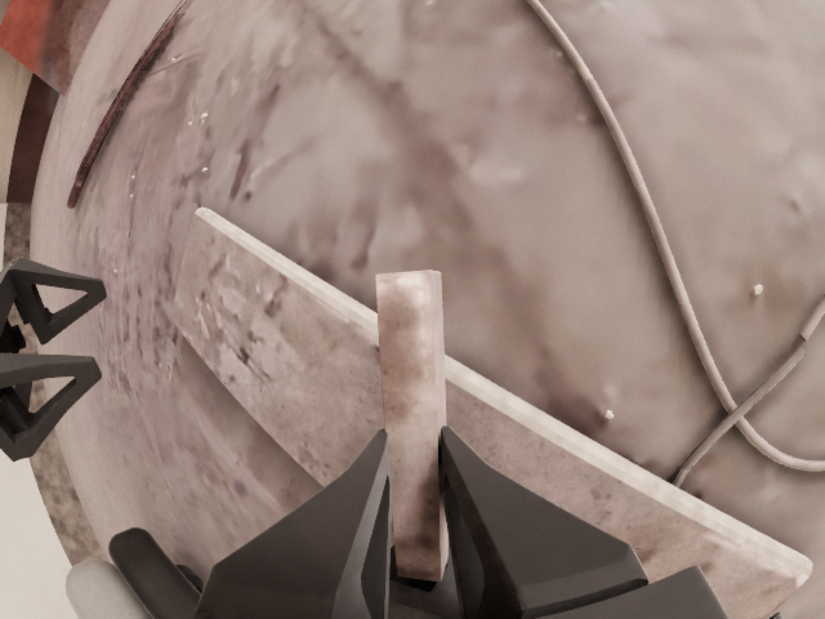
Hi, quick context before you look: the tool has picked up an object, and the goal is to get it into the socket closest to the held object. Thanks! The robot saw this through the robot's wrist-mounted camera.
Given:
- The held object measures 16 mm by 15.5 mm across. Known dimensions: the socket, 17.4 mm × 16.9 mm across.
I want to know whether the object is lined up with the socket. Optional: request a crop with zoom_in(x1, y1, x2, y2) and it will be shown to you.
zoom_in(320, 409, 530, 619)
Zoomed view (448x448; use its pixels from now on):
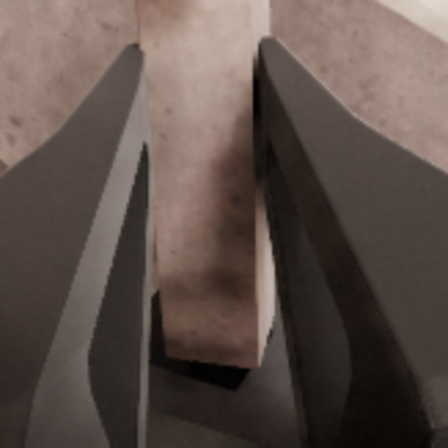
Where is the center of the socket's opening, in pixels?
[210, 347]
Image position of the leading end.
[222, 336]
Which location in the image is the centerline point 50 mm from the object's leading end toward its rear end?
[210, 95]
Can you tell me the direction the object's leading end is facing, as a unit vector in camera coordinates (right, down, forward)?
[0.05, 1.00, 0.06]
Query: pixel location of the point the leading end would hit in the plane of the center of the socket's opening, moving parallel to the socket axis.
[222, 343]
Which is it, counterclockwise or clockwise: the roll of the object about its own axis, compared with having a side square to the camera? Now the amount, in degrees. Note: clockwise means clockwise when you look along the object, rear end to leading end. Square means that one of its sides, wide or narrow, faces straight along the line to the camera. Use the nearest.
clockwise, 15°
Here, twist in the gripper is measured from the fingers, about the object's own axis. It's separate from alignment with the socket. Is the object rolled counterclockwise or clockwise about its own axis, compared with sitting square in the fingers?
clockwise
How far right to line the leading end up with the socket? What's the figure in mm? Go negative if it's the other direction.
-2.1
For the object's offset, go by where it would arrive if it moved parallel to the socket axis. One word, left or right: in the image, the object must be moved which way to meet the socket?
left
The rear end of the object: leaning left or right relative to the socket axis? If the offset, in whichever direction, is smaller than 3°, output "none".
none
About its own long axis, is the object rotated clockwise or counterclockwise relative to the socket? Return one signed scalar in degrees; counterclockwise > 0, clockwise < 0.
12
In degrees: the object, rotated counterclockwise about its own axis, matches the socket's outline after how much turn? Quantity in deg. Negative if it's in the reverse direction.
-12
